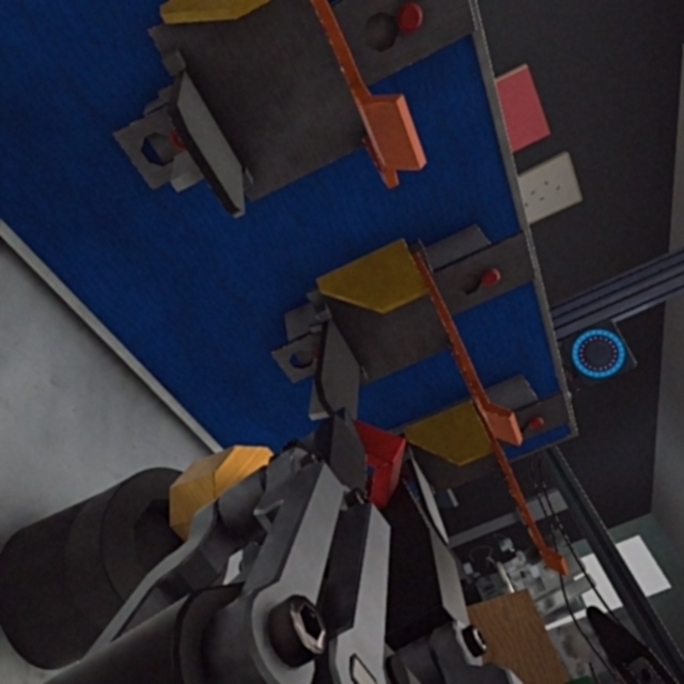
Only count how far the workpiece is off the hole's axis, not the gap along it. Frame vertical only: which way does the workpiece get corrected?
Toward the bottom
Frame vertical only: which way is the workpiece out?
Toward the top
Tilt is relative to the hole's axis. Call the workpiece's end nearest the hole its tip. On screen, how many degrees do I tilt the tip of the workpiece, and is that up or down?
5°, down
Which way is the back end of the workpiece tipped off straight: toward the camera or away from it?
The back end is tipped toward the camera.
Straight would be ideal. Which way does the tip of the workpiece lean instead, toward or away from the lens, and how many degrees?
Away from the lens, 11°
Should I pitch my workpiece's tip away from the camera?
No.
